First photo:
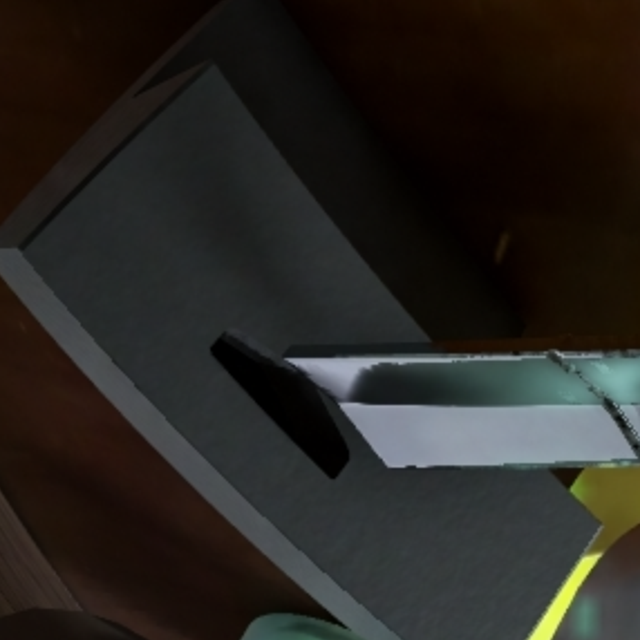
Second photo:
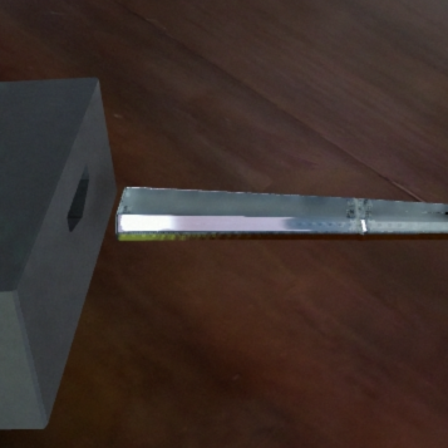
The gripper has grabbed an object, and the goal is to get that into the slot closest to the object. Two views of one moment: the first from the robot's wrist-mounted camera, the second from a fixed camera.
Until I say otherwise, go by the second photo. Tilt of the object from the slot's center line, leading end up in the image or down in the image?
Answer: Up
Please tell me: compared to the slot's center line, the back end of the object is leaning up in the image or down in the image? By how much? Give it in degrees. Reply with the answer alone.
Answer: 2.7° down
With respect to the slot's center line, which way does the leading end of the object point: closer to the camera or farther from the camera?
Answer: Closer
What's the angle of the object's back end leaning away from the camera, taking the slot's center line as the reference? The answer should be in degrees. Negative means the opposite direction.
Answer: 5.0
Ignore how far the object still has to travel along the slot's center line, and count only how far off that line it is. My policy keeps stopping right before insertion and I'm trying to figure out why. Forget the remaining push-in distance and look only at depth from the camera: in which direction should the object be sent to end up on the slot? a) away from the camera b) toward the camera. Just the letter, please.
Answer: a
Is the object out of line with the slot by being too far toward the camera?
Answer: Yes
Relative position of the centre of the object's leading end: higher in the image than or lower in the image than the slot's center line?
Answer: Lower
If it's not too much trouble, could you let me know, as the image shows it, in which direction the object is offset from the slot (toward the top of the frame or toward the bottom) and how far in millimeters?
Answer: Toward the bottom of the frame, 3.0 mm
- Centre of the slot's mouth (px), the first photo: (289, 396)
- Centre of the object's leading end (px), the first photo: (339, 404)
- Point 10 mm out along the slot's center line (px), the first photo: (321, 404)
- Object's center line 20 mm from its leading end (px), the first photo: (423, 403)
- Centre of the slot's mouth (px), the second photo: (79, 202)
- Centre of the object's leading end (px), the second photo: (116, 215)
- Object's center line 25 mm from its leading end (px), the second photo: (237, 217)
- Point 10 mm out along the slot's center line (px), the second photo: (127, 200)
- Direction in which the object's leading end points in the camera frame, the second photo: [-1.00, -0.01, 0.04]
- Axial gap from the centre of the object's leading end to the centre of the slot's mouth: 7.8 mm
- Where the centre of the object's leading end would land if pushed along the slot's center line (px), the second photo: (79, 216)
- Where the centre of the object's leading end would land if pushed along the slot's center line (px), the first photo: (313, 397)
